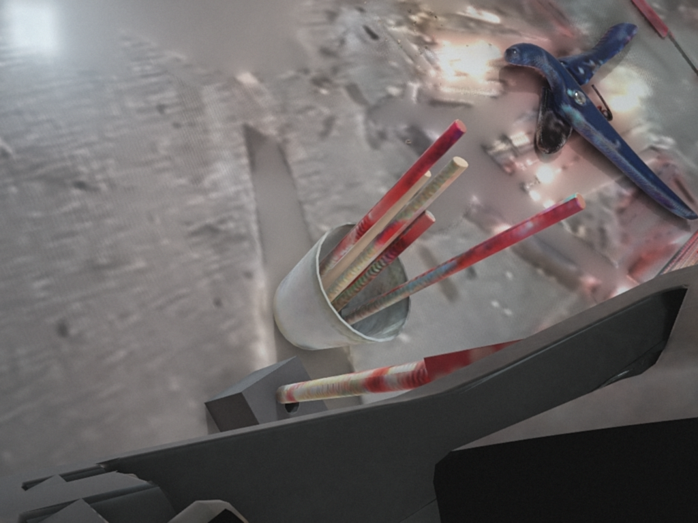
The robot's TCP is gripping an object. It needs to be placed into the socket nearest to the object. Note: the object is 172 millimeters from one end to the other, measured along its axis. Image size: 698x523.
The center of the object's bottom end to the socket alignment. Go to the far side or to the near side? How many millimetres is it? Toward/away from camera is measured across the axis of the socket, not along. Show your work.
Leading end at [281, 394], socket at [292, 403]
Gap along the axis ≈ 0.7 mm
Pushed straight in, it lands at [280, 394]
Its miss has a component of 9.6 px to the near side
Scale that way ≈ 2.82 px/mm
Offset = 9.6 / 2.82 = 3.4 mm
=> 3.4 mm to the far side
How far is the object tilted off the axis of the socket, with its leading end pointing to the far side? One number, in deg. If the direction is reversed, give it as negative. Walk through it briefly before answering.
If it were straight, the object would be seen about 23° from end-on
It's seen about 21° from end-on
Its tail end leans 23 - 21 = 2° to the near side, so its leading end points to the far side
=> 2
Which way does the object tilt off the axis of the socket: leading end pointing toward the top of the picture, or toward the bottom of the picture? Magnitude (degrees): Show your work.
Leading end at [281, 394]
50 mm back along its center line: [351, 384]
If it were straight, that would be at [357, 376]
The difference has a component of 6.5 px toward the bottom of the picture
At about 4.06 px/mm, that's 6.5 / 4.06 = 1.6 mm
Its tail end leans asin(1.6 / 50) = 2° that way, so its leading end points toward the top of the picture
=> 2° up
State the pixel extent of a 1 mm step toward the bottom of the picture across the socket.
3.1
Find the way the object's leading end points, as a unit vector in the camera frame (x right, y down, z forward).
[-0.46, 0.26, 0.85]
